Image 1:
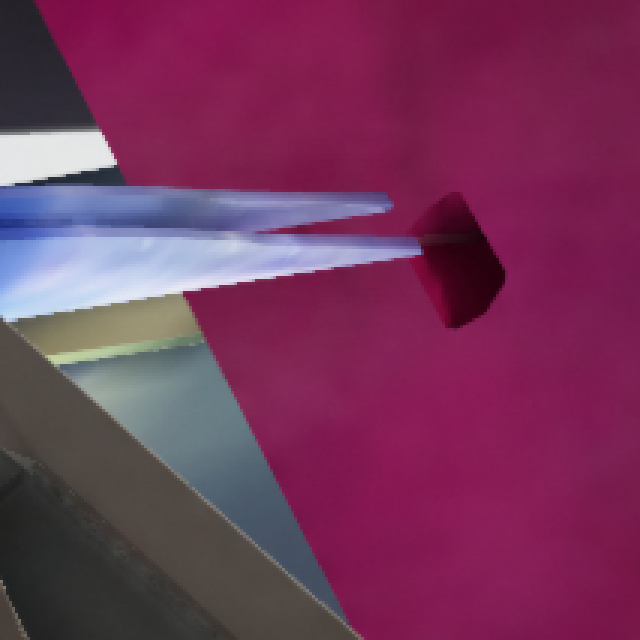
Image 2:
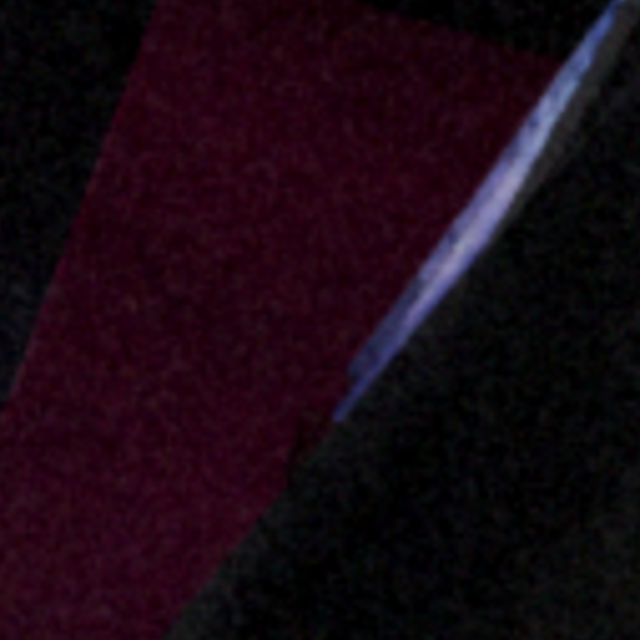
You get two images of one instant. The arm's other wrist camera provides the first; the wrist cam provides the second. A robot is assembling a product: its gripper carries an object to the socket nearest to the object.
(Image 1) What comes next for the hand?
Swing the object's back end 17.2° to the far side, pivoting on its leading end. Shift the object 2.6 mm toward the bottom of the picture and 2.2 mm to the near side. Then slide it straight in.
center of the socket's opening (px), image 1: (454, 263)
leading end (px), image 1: (400, 224)
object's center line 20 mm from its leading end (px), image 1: (264, 236)
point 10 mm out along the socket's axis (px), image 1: (349, 270)
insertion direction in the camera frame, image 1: [0.70, 0.11, 0.71]
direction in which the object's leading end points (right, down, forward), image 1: [0.45, 0.14, 0.88]
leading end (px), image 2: (344, 393)
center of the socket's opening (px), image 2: (334, 455)
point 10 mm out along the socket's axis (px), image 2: (366, 356)
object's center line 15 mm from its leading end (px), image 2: (439, 291)
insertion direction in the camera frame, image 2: [-0.29, 0.72, 0.63]
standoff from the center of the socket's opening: 2.4 mm
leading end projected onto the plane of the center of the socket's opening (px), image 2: (337, 416)
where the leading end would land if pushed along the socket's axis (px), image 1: (424, 223)
